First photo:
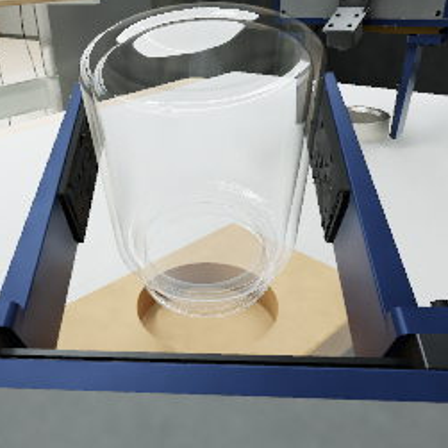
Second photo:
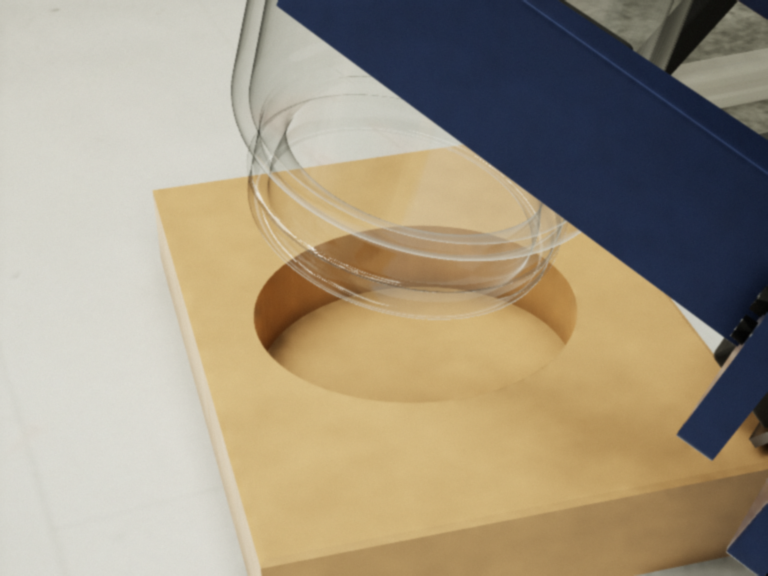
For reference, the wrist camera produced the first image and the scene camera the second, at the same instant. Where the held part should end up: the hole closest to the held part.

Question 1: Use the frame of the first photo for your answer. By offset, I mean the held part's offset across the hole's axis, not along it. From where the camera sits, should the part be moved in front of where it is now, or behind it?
in front
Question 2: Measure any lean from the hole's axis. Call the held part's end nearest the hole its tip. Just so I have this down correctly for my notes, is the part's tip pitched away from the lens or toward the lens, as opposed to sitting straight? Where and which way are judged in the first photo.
Away
